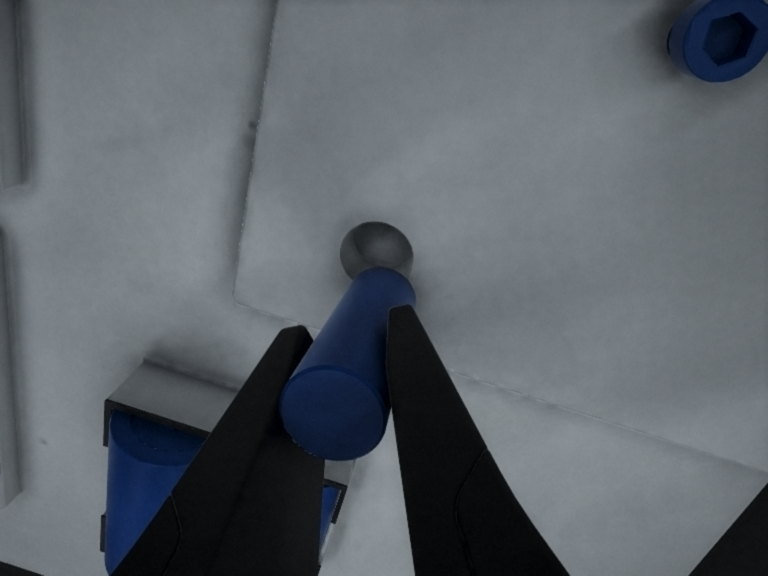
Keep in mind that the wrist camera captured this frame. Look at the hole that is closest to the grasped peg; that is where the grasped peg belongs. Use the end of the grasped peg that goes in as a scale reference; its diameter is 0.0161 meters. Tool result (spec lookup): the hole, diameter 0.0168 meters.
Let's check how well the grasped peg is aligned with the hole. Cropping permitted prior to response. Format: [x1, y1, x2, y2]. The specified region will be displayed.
[160, 90, 510, 440]
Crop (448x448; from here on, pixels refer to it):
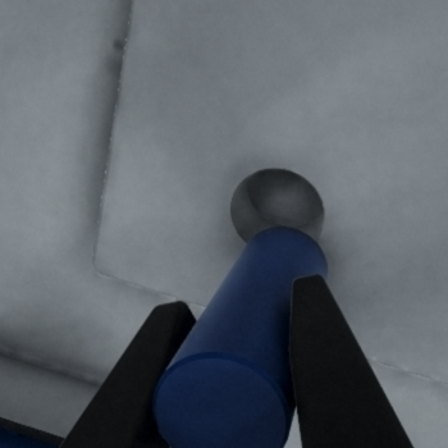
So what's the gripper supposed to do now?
Swing the grasped peg's rear end 7° further from the camera, pivoting on its leading end. Shift the grasped peg 4.7 mm to the left and 8.3 mm nearer to the camera. Then slide it straight in.
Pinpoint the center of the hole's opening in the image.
(276, 214)
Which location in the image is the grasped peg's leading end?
(283, 268)
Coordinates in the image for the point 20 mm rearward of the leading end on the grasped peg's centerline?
(265, 312)
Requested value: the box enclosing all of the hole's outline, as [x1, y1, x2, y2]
[230, 168, 324, 256]
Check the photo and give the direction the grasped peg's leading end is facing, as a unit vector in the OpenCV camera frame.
[0.14, -0.32, 0.94]
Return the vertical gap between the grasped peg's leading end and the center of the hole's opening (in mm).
2.8 mm
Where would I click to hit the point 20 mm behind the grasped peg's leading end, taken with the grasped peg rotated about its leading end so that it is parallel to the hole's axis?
(263, 326)
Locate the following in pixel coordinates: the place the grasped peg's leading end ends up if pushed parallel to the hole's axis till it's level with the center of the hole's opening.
(286, 261)
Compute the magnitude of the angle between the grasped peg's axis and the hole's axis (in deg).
7°
